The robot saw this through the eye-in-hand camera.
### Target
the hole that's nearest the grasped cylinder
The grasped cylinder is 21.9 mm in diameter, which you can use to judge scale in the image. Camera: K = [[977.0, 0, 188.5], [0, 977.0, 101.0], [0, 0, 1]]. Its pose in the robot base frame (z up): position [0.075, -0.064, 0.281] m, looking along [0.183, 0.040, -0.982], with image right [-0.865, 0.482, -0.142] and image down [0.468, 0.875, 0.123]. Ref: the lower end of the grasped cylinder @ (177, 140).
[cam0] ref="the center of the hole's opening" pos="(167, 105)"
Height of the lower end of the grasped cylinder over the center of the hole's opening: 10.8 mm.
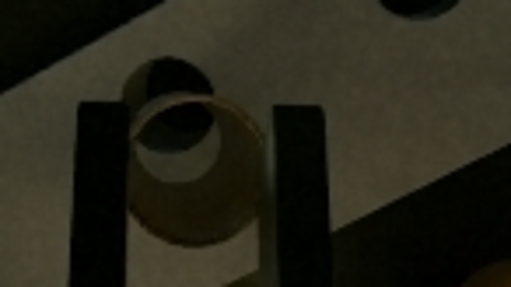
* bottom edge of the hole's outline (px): (167, 153)
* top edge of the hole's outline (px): (167, 57)
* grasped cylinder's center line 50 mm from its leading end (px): (185, 154)
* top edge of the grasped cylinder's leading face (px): (177, 92)
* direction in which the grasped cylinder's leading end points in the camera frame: [-0.04, -0.01, 1.00]
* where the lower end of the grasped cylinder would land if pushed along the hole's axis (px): (184, 132)

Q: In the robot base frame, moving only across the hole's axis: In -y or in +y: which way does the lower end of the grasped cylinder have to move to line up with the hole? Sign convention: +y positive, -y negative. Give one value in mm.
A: -8

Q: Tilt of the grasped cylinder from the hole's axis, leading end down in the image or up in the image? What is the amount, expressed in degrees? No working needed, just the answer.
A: down, 6°

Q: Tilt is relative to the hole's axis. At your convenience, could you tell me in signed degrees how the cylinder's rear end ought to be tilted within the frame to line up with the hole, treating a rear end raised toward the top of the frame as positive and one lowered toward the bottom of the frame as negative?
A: -6°

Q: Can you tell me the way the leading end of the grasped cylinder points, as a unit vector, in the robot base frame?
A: [0.21, 0.01, -0.98]

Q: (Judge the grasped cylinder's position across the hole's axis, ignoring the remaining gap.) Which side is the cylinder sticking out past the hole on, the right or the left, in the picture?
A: right

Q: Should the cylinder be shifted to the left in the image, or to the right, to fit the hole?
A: It should be shifted to the left.

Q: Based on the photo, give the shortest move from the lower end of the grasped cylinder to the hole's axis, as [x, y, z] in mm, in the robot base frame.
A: [0.3, -7.6, 0.0]

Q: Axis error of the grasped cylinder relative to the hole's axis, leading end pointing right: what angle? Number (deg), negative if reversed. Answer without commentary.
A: -10

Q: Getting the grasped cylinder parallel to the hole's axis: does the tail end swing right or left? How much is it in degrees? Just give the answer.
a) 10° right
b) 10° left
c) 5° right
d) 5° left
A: b

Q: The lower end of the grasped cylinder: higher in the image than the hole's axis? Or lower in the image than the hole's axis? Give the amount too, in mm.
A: lower, 7 mm
